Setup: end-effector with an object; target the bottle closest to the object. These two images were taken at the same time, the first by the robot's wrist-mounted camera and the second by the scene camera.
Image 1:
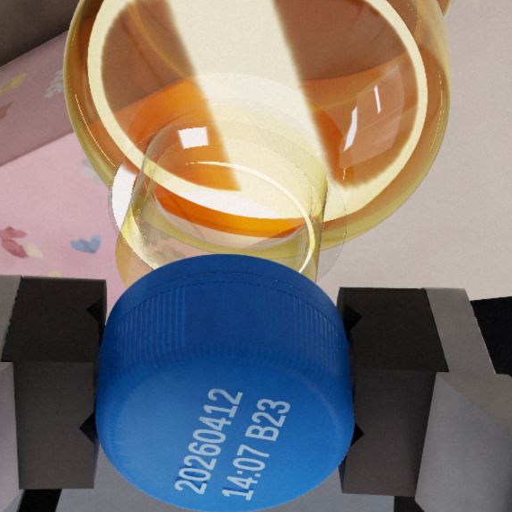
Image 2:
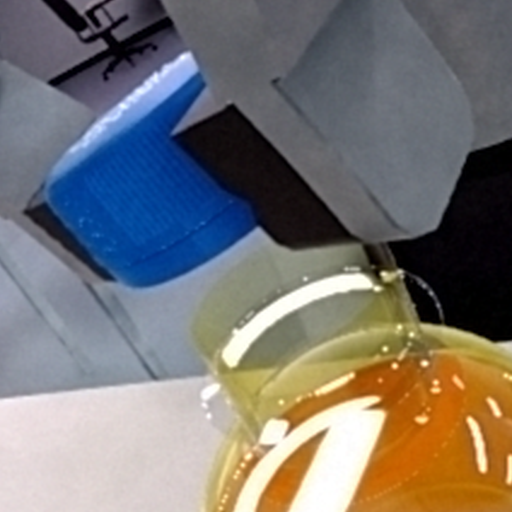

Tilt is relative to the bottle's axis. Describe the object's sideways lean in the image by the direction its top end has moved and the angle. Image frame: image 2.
Left, 8°
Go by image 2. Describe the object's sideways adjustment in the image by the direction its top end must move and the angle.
Right, 8°
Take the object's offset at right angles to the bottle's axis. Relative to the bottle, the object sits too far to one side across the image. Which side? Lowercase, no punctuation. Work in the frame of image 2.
left
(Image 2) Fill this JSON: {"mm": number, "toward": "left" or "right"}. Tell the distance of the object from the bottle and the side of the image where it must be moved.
{"mm": 2.0, "toward": "right"}
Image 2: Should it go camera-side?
Yes.
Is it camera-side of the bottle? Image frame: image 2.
No.
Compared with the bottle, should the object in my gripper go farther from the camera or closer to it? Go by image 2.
It should go closer to the camera.
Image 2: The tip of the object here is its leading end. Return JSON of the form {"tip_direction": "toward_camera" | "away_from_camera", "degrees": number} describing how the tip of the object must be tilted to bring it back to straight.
{"tip_direction": "away_from_camera", "degrees": 5}
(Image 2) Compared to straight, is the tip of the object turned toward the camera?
Yes
